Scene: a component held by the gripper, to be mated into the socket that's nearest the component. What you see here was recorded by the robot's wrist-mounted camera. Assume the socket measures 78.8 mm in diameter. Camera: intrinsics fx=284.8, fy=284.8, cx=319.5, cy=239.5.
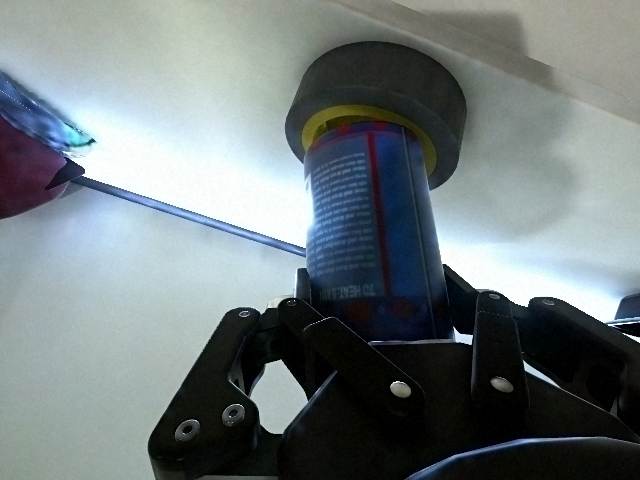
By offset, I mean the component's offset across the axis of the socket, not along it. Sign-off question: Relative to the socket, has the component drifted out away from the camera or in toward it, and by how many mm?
In toward the camera, 16.9 mm

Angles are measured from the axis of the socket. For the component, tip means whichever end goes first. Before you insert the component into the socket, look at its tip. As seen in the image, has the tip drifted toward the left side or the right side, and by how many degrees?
The left side, 19 degrees

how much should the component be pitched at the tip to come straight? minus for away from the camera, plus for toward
+2°
